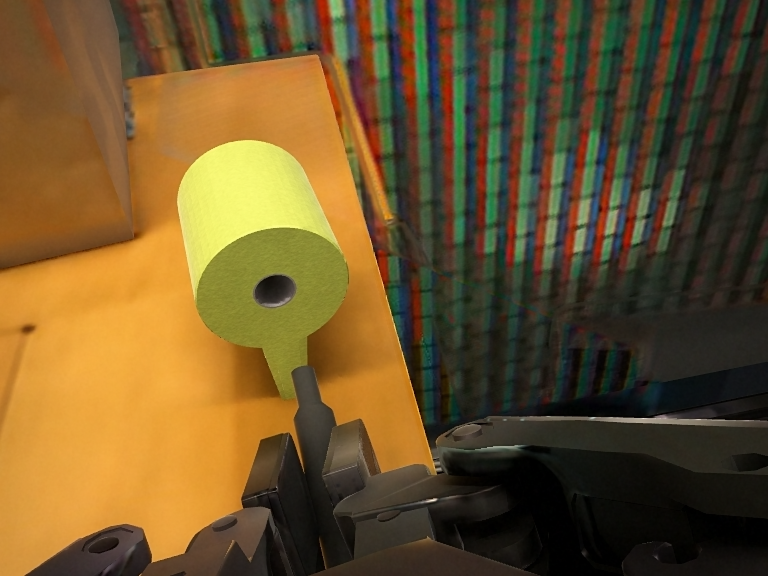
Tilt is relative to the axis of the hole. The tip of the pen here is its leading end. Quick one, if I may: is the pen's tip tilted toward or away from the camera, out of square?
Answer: Toward
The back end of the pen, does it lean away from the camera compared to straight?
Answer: Yes
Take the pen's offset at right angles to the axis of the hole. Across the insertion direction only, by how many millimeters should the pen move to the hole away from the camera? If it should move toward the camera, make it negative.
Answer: -3 mm
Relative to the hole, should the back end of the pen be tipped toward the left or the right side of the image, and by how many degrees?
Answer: Toward the right side, 4 degrees
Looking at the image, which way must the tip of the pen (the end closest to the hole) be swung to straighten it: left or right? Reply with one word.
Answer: left
